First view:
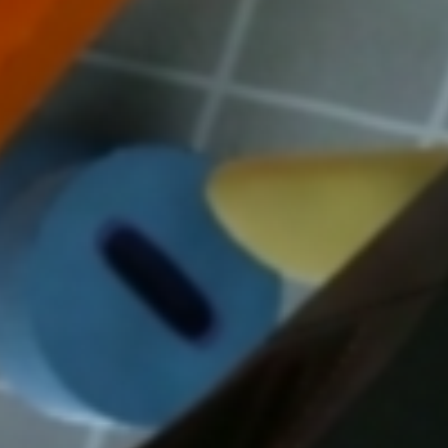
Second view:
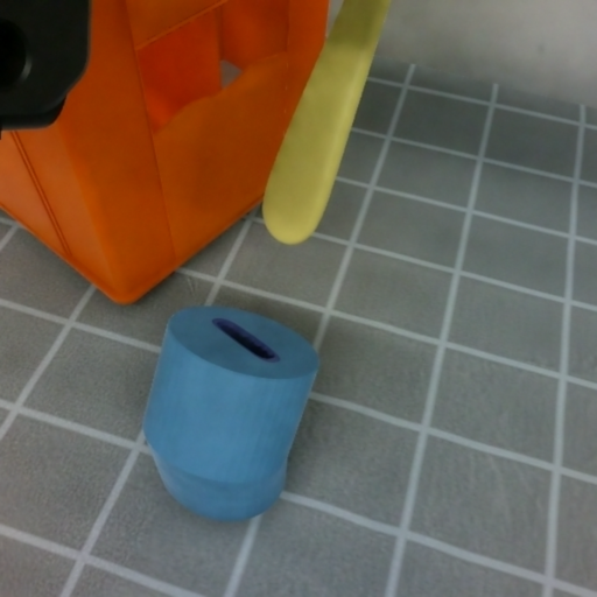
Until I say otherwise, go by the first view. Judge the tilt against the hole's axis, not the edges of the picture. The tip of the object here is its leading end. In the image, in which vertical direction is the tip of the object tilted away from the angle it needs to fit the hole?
Up
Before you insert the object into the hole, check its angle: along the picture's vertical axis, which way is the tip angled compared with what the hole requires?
Up
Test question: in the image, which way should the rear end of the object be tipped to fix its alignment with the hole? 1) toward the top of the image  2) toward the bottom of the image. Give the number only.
1
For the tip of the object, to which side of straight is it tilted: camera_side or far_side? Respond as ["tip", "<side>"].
["tip", "camera_side"]
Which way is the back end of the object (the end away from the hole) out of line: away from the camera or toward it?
Away from the camera
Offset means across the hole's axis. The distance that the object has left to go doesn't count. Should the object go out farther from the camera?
No
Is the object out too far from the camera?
Yes
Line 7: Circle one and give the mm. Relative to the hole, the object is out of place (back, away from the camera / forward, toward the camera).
Back, away from the camera, 2.2 mm
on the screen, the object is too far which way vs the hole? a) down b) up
b
